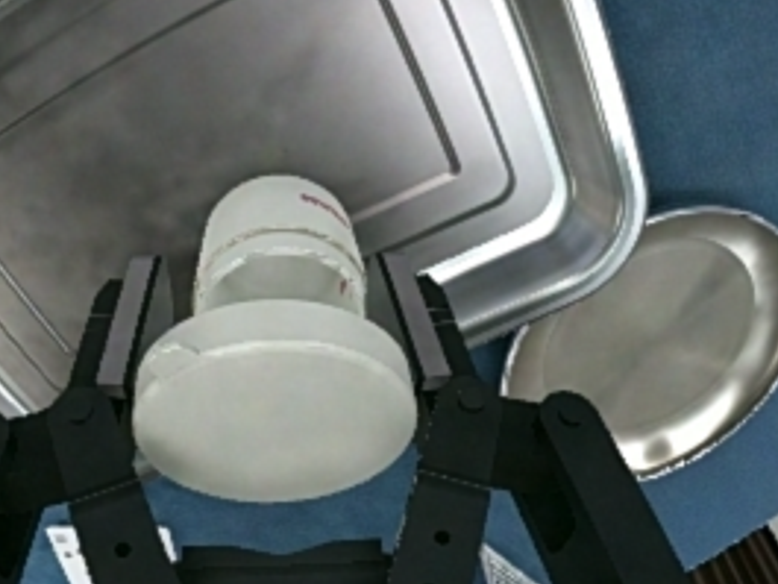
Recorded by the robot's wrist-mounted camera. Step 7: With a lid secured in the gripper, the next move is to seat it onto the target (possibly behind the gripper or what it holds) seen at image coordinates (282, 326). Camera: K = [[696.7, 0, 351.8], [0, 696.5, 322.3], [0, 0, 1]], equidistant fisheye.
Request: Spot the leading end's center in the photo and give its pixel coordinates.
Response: (273, 393)
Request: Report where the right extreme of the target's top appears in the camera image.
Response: (371, 322)
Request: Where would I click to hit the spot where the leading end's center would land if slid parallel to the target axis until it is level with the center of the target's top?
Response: (269, 279)
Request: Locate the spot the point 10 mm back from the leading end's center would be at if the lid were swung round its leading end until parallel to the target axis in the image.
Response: (275, 428)
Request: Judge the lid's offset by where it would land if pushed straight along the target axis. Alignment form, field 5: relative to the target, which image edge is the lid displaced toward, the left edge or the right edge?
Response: Left edge
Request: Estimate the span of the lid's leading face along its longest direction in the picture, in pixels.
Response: 273
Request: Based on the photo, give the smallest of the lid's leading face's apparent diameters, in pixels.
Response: 164
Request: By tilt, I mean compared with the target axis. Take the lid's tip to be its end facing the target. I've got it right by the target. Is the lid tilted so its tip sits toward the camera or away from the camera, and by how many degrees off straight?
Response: Tip toward the camera, 13.2°
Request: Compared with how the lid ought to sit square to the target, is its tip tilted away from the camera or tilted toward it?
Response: Toward it
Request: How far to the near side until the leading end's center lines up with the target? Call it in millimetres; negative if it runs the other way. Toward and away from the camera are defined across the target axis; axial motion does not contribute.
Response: -14.2
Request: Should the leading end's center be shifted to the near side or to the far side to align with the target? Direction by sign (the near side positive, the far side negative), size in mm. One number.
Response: -14.2
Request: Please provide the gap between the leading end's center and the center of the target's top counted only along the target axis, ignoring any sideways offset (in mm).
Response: 42.7
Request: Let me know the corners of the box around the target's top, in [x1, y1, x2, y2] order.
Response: [193, 247, 370, 393]
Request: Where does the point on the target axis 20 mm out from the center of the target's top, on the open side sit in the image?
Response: (285, 375)
